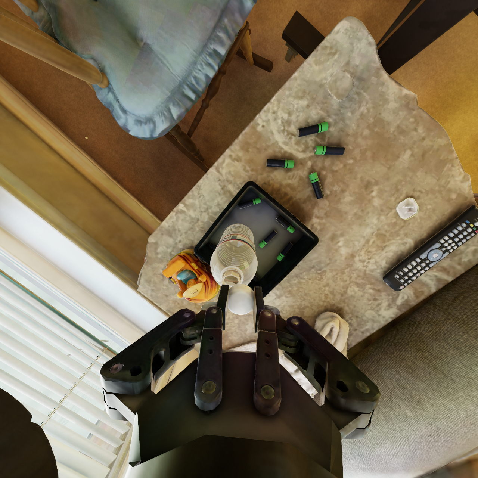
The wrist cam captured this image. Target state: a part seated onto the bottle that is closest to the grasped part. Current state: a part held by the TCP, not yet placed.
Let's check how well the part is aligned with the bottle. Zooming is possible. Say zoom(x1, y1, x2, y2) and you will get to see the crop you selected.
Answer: zoom(210, 240, 310, 340)
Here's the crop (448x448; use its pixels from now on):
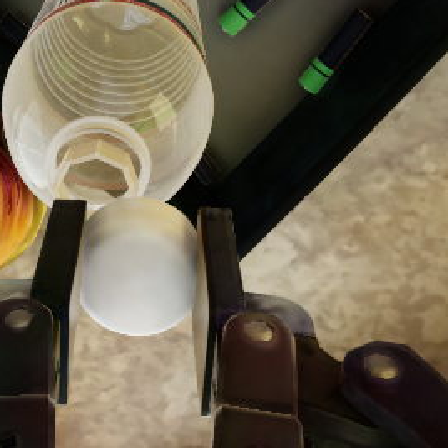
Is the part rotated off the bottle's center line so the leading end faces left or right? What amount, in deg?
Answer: 0°
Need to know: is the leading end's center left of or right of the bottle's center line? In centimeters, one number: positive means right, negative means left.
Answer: +1.16
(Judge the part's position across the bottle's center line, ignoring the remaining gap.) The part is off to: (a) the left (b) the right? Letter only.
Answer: b
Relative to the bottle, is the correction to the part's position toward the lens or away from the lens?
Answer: Away from the lens
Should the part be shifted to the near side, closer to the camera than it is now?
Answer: No
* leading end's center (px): [138, 253]
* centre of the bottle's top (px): [94, 192]
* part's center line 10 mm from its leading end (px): [137, 280]
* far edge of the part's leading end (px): [132, 308]
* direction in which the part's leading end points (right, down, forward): [0.03, -0.25, 0.97]
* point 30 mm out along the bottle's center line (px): [83, 261]
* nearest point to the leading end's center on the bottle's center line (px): [83, 263]
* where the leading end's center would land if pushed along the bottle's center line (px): [141, 183]
